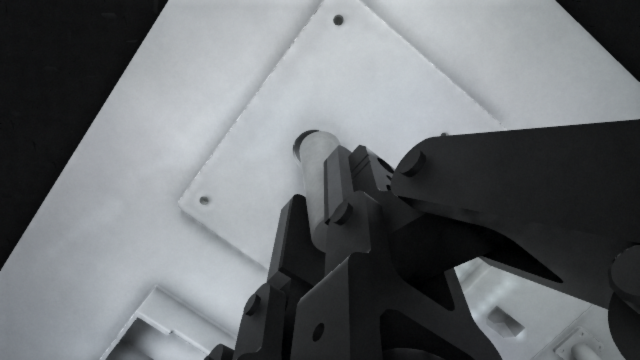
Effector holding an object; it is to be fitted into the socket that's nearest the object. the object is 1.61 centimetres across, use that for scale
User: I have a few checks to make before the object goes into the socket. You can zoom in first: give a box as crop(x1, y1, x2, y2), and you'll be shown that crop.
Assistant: crop(260, 80, 360, 180)
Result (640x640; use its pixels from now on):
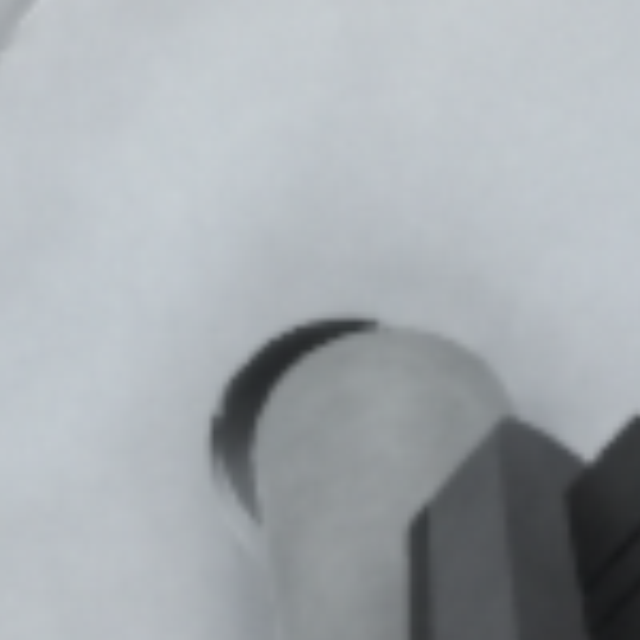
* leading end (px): (385, 444)
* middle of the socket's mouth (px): (345, 456)
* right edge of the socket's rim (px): (481, 456)
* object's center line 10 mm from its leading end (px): (404, 528)
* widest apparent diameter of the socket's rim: 270 px
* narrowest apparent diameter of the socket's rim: 264 px
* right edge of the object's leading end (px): (517, 437)
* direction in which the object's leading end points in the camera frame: [-0.11, -0.55, 0.83]

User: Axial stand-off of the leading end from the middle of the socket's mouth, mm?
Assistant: Unclear from nearly end-on: roughly 0 to 12 mm. A side view would settle it.
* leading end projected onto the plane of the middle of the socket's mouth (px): (386, 422)
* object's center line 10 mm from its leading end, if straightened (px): (383, 477)

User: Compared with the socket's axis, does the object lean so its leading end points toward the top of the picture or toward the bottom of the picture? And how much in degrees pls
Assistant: up, 18.0 degrees

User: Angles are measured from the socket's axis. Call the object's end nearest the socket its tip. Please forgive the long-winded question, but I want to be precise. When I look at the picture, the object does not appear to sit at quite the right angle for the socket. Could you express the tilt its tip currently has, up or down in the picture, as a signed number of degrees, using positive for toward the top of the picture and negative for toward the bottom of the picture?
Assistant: +18.0°

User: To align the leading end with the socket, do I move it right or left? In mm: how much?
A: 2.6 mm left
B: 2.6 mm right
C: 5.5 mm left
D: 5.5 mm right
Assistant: A

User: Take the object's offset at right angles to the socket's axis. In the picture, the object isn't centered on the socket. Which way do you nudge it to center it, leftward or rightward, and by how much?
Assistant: Leftward, 2.6 mm

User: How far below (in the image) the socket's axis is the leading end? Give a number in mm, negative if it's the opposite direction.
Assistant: -2.2

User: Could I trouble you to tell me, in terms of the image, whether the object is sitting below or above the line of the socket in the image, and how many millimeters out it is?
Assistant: Above, 2.2 mm

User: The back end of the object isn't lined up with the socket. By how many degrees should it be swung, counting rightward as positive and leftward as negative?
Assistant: -7.1°
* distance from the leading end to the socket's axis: 3.4 mm
